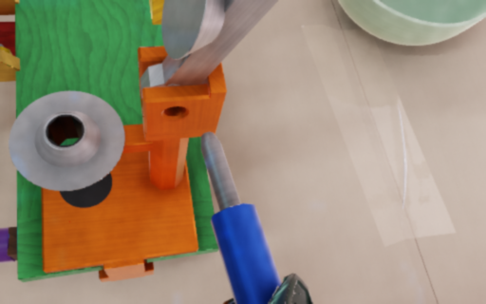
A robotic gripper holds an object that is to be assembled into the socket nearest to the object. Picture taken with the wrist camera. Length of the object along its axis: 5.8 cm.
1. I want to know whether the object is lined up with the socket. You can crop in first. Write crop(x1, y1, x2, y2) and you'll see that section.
crop(130, 80, 290, 240)
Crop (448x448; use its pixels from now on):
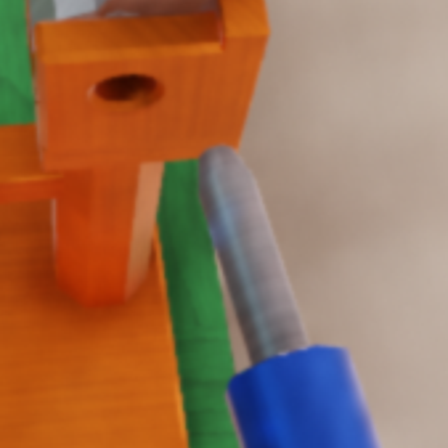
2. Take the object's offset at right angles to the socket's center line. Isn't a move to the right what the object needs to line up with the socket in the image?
No
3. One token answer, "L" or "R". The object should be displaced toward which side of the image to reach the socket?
L
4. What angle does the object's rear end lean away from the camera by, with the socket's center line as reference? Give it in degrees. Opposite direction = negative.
-2
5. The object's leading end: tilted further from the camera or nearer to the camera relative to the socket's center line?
further
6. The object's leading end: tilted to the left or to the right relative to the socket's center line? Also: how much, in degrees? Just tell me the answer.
left, 7°
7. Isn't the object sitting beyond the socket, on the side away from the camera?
Yes
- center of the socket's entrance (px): [125, 92]
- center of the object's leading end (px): [215, 152]
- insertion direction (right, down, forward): [-0.18, -0.92, 0.35]
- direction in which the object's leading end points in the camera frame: [-0.31, -0.88, 0.37]
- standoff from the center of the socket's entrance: 7.7 mm
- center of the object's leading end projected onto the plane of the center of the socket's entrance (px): [204, 86]
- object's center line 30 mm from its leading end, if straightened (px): [263, 436]
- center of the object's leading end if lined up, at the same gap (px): [135, 159]
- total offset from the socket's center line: 8.3 mm
